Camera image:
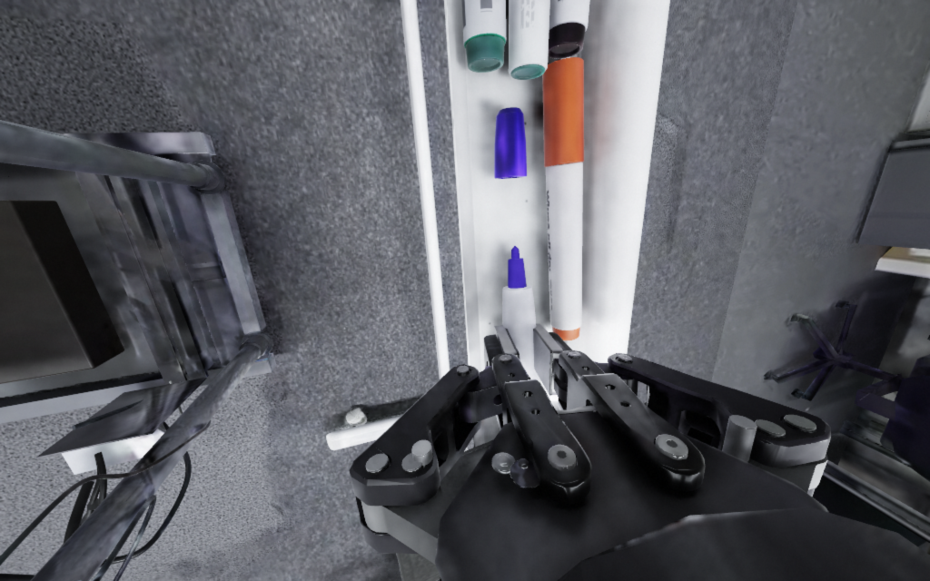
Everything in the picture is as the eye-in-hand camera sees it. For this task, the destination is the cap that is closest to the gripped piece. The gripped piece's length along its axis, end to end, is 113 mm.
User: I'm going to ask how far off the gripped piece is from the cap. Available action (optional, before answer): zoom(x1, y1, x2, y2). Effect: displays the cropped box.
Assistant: zoom(440, 150, 600, 310)
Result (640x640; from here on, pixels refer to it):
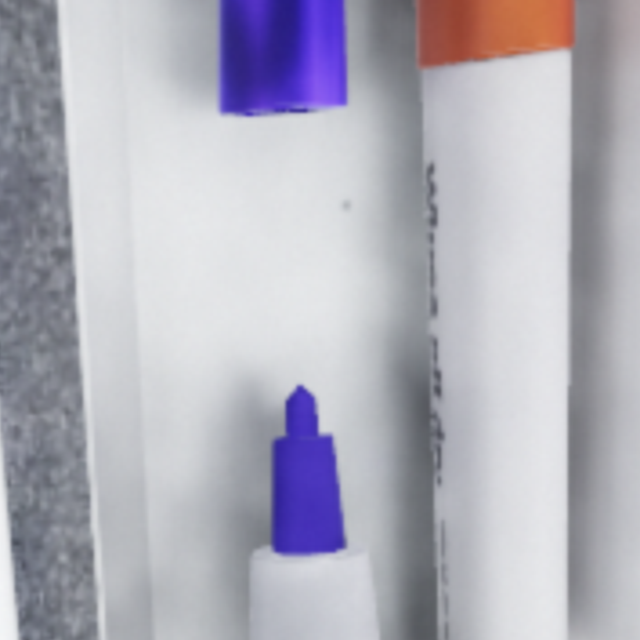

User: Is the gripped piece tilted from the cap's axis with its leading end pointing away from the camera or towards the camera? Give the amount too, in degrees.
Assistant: 8° away

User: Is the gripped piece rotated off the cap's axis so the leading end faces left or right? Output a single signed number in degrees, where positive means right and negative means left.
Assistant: -3
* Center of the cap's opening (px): (282, 112)
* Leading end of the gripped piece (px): (300, 383)
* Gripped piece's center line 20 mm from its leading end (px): (308, 534)
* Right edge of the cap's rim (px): (332, 108)
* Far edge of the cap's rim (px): (282, 114)
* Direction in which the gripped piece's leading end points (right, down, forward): [-0.08, -0.98, -0.16]
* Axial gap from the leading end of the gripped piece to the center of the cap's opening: 33.2 mm
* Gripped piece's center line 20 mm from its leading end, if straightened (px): (301, 529)
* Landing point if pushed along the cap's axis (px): (297, 112)
